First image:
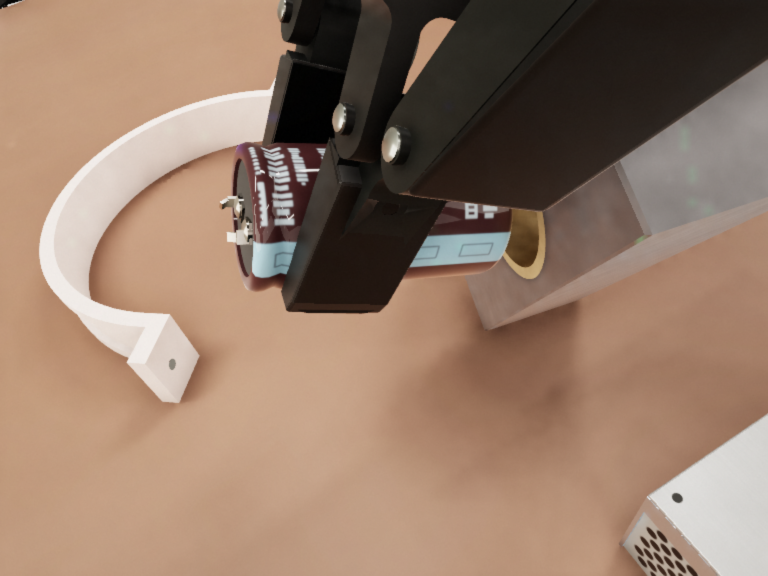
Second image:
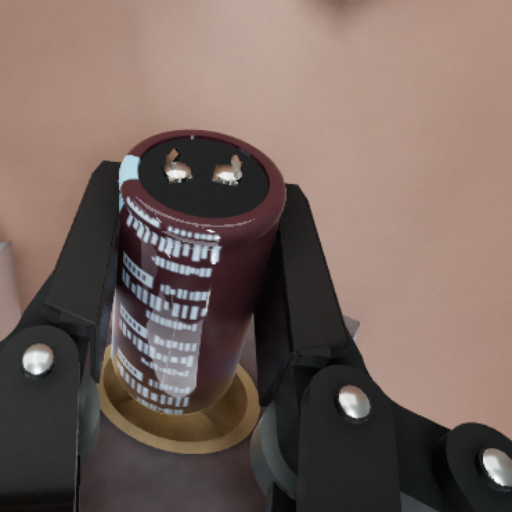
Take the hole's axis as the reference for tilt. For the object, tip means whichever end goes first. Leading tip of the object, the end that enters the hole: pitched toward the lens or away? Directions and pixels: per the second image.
Away
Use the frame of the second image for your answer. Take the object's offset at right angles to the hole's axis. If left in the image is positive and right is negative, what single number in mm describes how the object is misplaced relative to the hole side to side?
+1.8 mm
